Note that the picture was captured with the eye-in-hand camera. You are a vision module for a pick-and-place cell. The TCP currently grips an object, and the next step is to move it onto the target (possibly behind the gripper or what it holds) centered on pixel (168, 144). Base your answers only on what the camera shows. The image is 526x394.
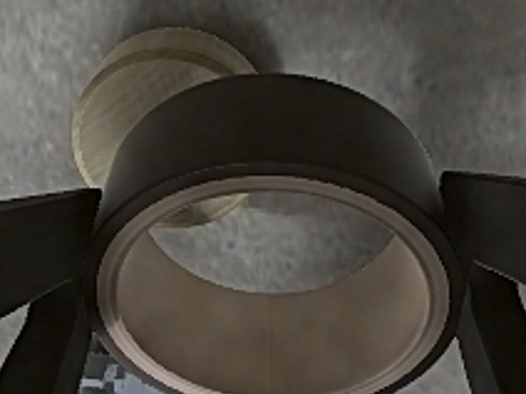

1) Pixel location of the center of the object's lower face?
x=270, y=204
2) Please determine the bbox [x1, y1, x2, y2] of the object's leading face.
[108, 70, 435, 311]
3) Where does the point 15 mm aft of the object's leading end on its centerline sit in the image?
x=270, y=293
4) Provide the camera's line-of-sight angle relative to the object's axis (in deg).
46 degrees
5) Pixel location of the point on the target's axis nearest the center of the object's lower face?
x=160, y=173
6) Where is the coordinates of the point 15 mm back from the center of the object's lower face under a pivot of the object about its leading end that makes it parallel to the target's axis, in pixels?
x=270, y=273
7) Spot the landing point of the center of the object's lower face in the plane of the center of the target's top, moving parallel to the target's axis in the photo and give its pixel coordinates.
x=270, y=173
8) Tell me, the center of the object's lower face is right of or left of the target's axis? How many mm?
Right, 16.8 mm
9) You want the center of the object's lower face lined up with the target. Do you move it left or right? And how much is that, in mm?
Left, 16.8 mm
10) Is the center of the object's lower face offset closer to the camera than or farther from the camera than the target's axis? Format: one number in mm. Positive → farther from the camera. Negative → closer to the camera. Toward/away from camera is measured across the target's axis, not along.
2.7
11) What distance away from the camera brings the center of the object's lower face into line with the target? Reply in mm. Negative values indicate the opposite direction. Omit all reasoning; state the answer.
-2.7
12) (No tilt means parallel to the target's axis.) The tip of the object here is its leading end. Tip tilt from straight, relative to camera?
13° toward the camera.
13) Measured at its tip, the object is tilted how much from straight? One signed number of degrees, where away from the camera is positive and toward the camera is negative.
-13°
